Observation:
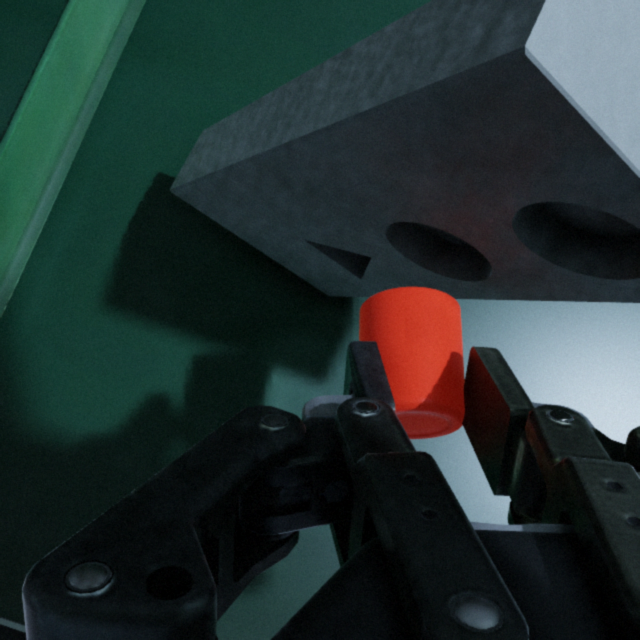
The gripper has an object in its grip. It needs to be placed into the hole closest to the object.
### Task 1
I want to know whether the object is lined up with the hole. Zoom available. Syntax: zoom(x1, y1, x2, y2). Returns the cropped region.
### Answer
zoom(220, 190, 550, 520)
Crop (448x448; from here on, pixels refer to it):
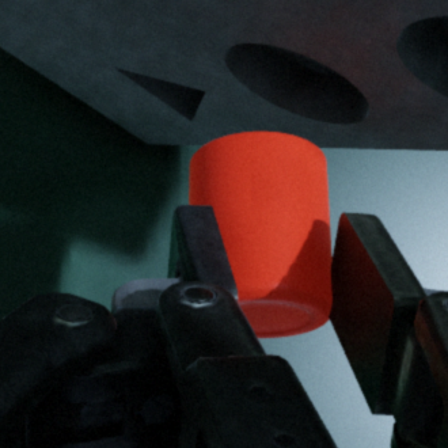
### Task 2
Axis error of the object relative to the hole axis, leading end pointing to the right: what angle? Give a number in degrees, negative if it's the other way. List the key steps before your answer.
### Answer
Leading end at [257, 163]
30 mm back along its center line: [260, 294]
If it were straight, that would be at [200, 288]
The difference has a component of 56.6 px to the right
At about 4.9 px/mm, that's 56.6 / 4.9 = 11.6 mm
Its rear end leans asin(11.6 / 30) = 23° that way, so its leading end points to the left
Answer: -23
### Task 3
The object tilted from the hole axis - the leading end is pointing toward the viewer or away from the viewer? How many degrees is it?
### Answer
Away, 14 deg
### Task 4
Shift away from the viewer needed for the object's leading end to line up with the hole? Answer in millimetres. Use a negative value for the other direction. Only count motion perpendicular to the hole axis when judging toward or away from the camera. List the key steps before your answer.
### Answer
Leading end at [257, 163], hole at [295, 85]
Gap along the axis ≈ 19.7 mm
Pushed straight in, it lands at [292, 85]
Its miss has a component of 1.0 px away from the viewer
Scale that way ≈ 1.66 px/mm
Offset = 1.0 / 1.66 = 0.6 mm
Answer: -0.6
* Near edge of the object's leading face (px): [265, 129]
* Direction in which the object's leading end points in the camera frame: [0.04, -0.89, 0.45]
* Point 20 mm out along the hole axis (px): [259, 165]
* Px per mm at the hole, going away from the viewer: 1.7
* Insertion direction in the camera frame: [0.43, -0.88, 0.21]
